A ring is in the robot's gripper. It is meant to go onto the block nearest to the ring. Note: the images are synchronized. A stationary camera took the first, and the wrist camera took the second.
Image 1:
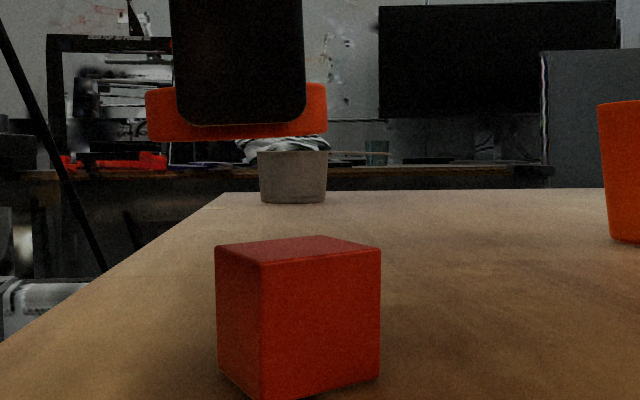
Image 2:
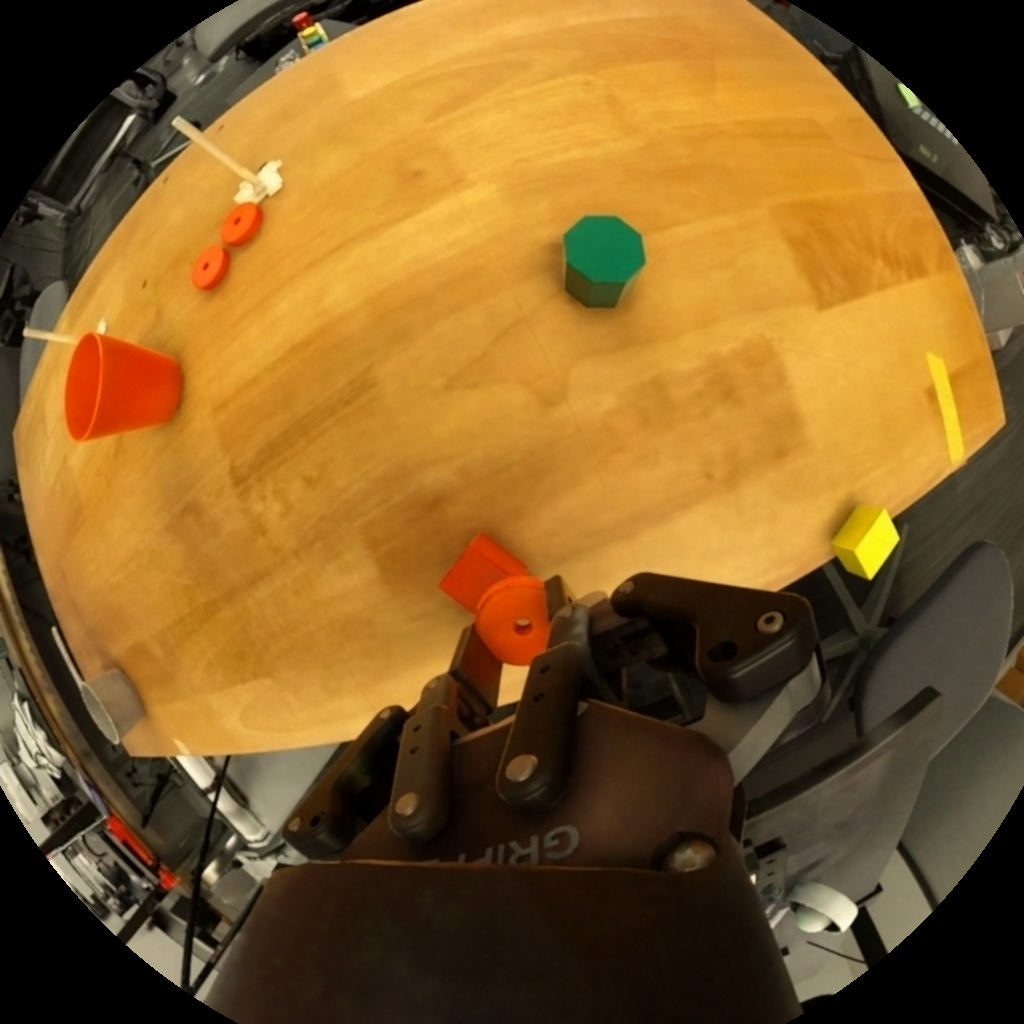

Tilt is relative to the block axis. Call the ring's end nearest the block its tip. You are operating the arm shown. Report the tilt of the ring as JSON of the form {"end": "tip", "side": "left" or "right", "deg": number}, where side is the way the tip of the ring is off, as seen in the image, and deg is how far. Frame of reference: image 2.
{"end": "tip", "side": "left", "deg": 4}
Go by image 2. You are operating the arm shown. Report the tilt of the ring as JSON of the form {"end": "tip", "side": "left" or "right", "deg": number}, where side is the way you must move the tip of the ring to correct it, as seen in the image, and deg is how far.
{"end": "tip", "side": "right", "deg": 4}
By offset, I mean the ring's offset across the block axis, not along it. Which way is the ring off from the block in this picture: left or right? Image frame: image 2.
right
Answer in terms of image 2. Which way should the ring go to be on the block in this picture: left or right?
left
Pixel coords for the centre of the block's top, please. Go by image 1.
[295, 245]
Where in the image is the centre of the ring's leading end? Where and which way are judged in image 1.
[240, 137]
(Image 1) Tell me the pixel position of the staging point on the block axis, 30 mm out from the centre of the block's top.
[294, 124]
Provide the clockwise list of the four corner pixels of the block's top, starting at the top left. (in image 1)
[212, 244], [322, 234], [383, 247], [260, 261]
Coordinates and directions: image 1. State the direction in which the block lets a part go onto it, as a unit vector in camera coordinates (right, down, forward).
[0.01, 1.00, 0.08]
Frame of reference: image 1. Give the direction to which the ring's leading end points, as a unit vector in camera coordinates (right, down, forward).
[0.05, 0.99, 0.14]
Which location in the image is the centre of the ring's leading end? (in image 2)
[521, 617]
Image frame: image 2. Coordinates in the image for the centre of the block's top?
[479, 587]
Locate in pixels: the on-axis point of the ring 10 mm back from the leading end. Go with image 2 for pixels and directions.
[521, 628]
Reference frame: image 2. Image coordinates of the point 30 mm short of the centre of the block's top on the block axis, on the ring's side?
[466, 612]
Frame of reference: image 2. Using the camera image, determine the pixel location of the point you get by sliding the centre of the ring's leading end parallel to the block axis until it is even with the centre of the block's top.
[526, 594]
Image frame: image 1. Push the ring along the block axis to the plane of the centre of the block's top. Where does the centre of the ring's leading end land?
[242, 261]
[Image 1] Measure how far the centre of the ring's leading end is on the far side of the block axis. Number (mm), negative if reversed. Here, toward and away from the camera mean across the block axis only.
-19
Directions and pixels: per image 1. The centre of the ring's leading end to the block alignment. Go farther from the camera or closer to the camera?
Farther
